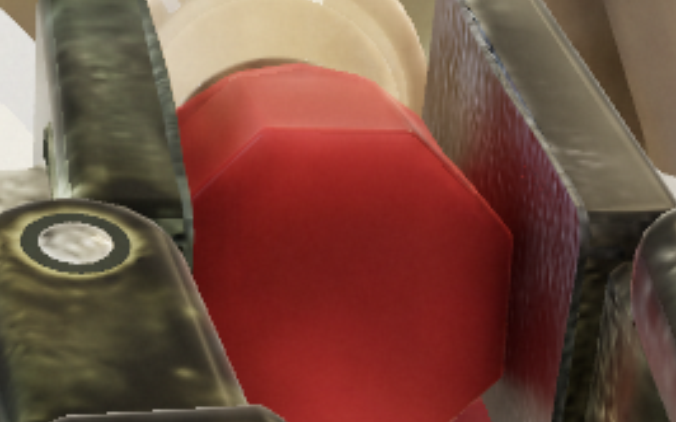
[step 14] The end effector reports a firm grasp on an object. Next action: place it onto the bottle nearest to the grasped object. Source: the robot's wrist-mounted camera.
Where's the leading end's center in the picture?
(290, 229)
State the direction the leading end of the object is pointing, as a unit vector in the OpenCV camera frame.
[-0.04, -0.20, 0.98]
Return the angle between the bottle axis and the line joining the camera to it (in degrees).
18
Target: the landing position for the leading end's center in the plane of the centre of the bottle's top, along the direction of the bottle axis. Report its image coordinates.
(284, 172)
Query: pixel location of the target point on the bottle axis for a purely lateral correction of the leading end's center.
(282, 226)
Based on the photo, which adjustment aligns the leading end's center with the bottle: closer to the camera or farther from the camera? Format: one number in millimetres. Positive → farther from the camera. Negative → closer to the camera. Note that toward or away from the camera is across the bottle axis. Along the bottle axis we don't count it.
-0.2
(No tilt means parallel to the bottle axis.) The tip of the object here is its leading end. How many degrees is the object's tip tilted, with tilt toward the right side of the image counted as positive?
-8°
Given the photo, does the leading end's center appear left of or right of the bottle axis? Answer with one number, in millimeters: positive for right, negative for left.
0.6
